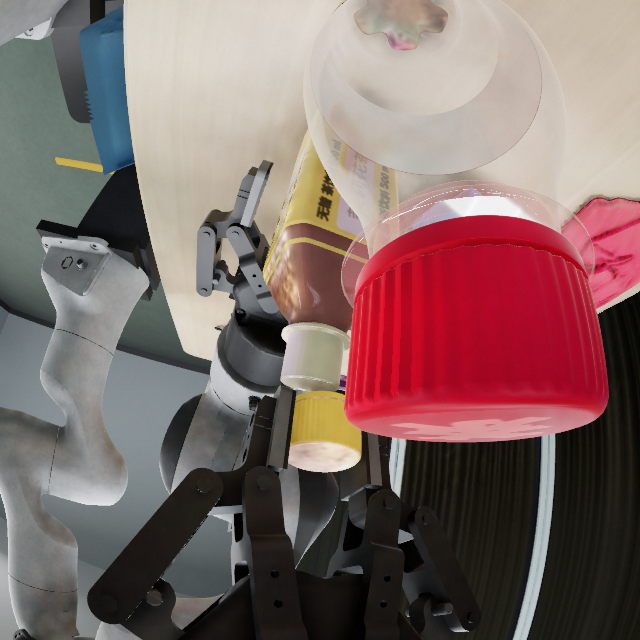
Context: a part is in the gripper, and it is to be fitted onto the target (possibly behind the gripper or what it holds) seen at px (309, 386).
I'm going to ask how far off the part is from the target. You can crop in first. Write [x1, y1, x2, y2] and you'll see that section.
[260, 330, 430, 500]
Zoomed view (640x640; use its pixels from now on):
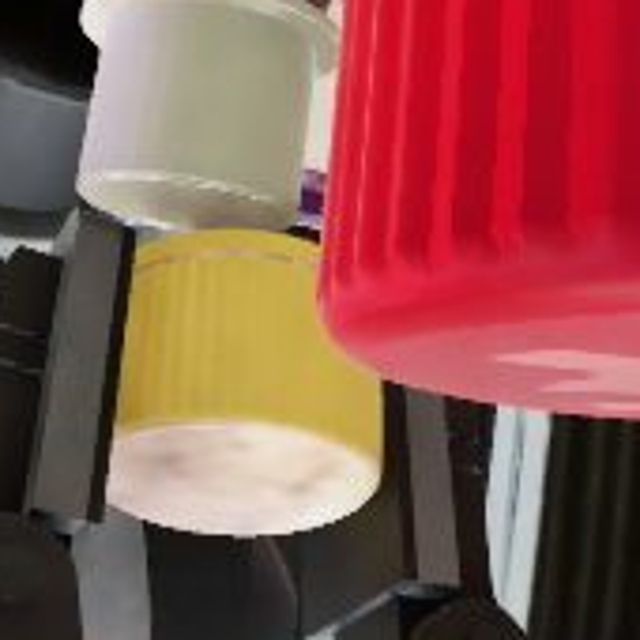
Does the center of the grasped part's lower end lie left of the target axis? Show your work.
Leading end at (238, 308), target at (185, 210)
Gap along the axis ≈ 10.0 mm
Pushed straight on, it lands at (250, 224)
Its miss has a component of 66.4 px right
Scale that way ≈ 8.68 px/mm
Offset = 66.4 / 8.68 = 7.6 mm
Final answer: No
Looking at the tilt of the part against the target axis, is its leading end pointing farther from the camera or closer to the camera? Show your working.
If it were straight, the part would be seen about 81° from end-on
It's seen about 58° from end-on
Its rear end leans 81 - 58 = 23° closer to the camera, so its leading end points farther from the camera
Final answer: Farther
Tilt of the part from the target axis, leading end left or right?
Left
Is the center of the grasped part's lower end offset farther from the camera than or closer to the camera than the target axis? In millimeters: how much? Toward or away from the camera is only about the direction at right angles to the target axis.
Farther, 2.3 mm
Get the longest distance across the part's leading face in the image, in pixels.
281 px
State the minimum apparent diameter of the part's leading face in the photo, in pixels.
147 px
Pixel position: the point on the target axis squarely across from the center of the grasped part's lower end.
(172, 296)
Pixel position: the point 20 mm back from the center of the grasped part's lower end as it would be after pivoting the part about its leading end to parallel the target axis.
(214, 480)
